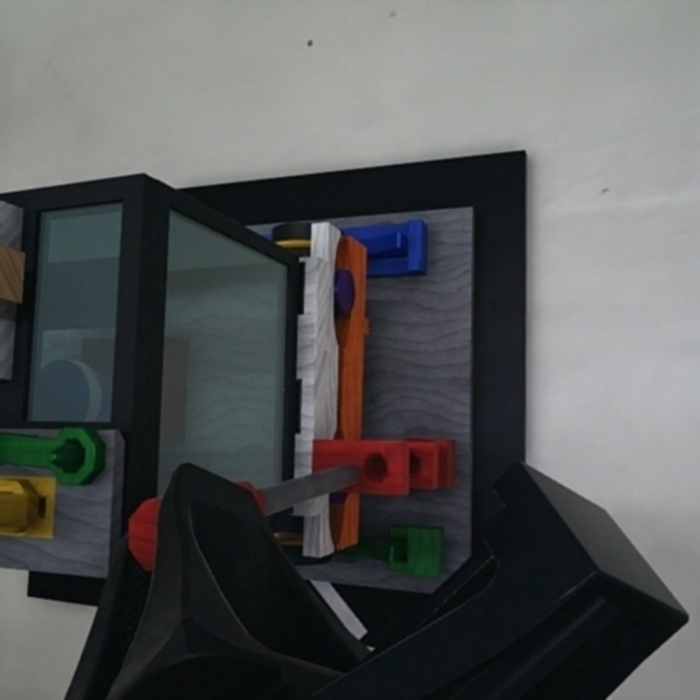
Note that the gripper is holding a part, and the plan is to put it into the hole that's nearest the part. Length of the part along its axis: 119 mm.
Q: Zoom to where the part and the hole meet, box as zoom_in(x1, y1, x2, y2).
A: zoom_in(310, 420, 420, 530)
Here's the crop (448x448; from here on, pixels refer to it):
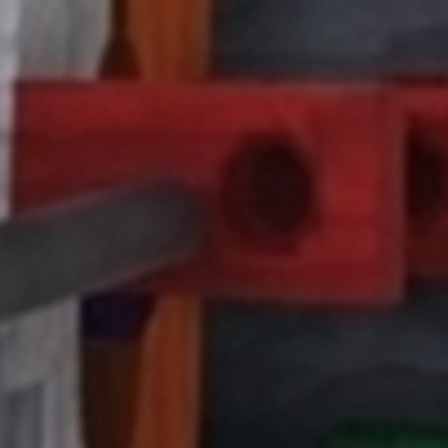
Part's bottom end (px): (190, 210)
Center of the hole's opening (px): (264, 192)
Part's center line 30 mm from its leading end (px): (53, 254)
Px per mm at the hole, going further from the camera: 10.1
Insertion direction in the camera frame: [0.37, 0.11, 0.92]
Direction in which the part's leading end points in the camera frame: [0.39, 0.03, 0.92]
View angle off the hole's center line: 19.6 deg
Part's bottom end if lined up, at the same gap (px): (257, 193)
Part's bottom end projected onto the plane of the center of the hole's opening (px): (198, 209)
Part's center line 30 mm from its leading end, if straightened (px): (63, 225)
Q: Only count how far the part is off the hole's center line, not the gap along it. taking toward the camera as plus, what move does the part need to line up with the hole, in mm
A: +6.7 mm
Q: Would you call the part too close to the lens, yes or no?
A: No
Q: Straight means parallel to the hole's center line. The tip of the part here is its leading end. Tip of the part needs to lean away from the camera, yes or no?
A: Yes
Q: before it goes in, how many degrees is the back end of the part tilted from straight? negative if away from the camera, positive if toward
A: -2.5°
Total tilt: 5.1 deg
